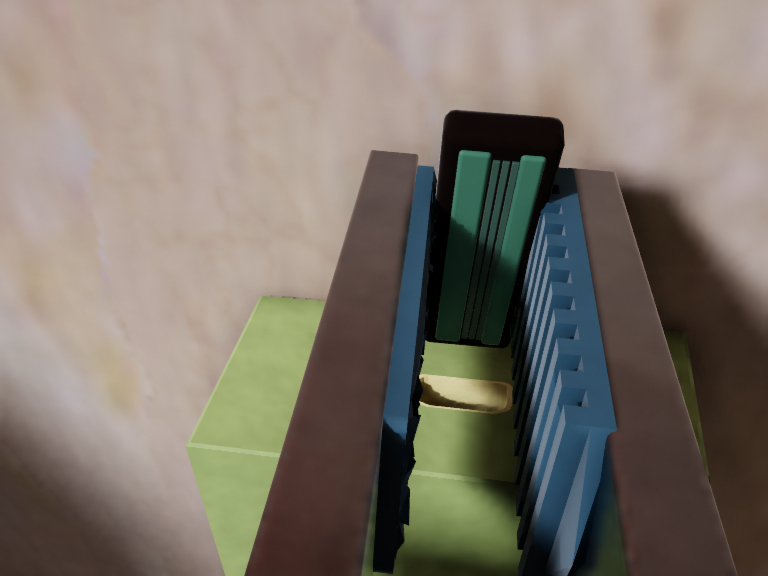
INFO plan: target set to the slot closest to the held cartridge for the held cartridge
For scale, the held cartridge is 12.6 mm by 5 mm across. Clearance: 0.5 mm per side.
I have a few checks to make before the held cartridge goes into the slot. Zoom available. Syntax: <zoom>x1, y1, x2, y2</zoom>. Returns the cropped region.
<zoom>250, 0, 720, 470</zoom>
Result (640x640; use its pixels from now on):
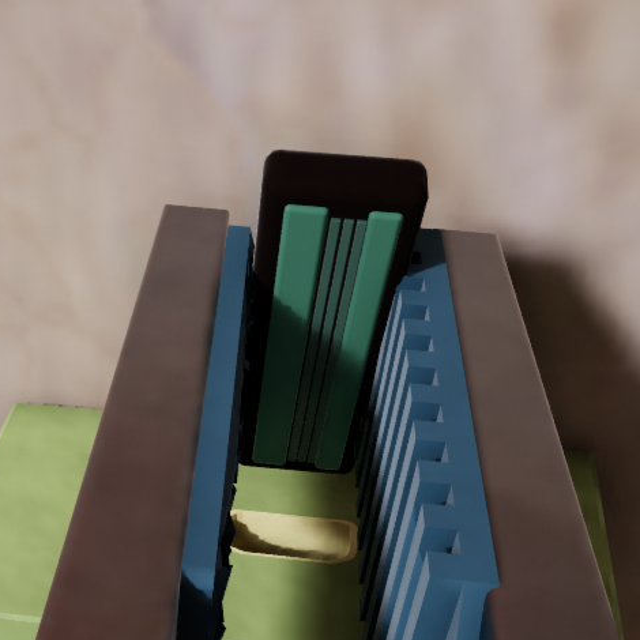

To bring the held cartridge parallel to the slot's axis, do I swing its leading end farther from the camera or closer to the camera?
closer

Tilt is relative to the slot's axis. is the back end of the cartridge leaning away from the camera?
no

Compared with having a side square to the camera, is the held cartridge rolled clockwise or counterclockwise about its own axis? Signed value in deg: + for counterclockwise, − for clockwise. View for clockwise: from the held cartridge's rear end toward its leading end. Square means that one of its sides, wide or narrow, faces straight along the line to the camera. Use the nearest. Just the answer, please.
6.7

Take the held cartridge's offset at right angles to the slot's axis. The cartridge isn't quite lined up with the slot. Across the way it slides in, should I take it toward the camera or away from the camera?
toward

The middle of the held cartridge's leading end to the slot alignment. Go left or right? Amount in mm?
0.4 mm left

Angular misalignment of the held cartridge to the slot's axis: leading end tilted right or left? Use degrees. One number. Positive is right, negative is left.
-5.0

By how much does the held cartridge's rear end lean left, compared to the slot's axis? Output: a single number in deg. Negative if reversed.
-5.0

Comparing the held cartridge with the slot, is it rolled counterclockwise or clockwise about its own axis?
counterclockwise

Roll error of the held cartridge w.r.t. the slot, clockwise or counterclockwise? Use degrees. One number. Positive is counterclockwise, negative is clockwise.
5.0
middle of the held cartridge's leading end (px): (293, 456)
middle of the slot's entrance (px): (287, 536)
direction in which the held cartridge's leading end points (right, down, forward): [-0.02, 0.59, 0.81]
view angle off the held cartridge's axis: 33.5°
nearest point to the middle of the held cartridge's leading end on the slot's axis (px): (289, 472)
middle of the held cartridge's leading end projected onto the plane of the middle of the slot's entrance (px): (292, 519)
